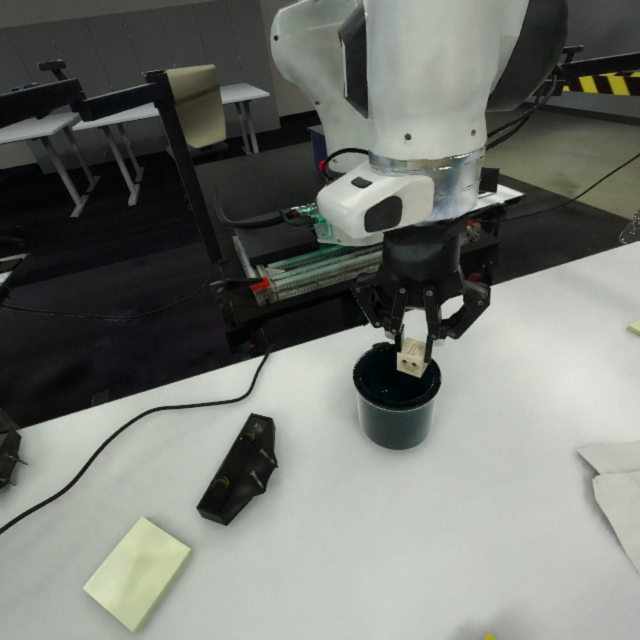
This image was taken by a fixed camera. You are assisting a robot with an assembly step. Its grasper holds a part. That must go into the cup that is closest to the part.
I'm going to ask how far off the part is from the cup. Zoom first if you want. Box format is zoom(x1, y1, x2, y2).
zoom(320, 280, 500, 460)
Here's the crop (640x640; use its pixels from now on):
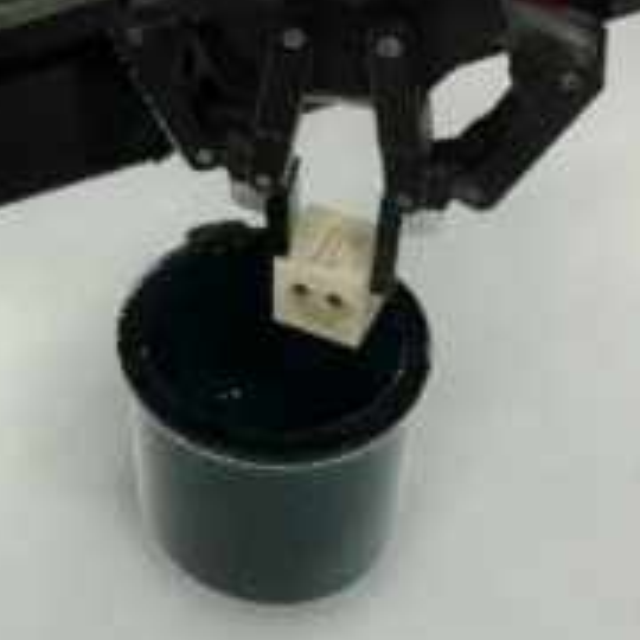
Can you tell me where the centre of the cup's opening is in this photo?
(270, 329)
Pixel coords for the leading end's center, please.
(330, 305)
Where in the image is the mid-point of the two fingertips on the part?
(332, 267)
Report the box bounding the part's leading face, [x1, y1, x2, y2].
[272, 264, 389, 349]
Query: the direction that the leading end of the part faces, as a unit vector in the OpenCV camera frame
[0.13, 0.77, 0.62]
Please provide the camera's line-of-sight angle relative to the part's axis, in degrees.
44 degrees
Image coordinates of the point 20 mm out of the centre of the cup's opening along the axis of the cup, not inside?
(271, 287)
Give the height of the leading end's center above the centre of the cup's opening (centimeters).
0.06 cm
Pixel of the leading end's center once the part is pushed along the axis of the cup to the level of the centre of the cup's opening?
(330, 306)
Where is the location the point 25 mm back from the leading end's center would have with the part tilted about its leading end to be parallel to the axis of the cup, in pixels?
(334, 251)
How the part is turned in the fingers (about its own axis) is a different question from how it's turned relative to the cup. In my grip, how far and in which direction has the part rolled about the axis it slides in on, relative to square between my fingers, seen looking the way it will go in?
13° clockwise
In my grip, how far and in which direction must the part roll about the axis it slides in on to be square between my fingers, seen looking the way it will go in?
13° counterclockwise
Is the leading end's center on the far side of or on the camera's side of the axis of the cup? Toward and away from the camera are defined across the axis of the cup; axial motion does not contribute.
Far side
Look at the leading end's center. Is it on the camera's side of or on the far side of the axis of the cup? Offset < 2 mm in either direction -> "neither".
Far side
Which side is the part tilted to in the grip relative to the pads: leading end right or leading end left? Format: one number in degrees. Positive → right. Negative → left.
1
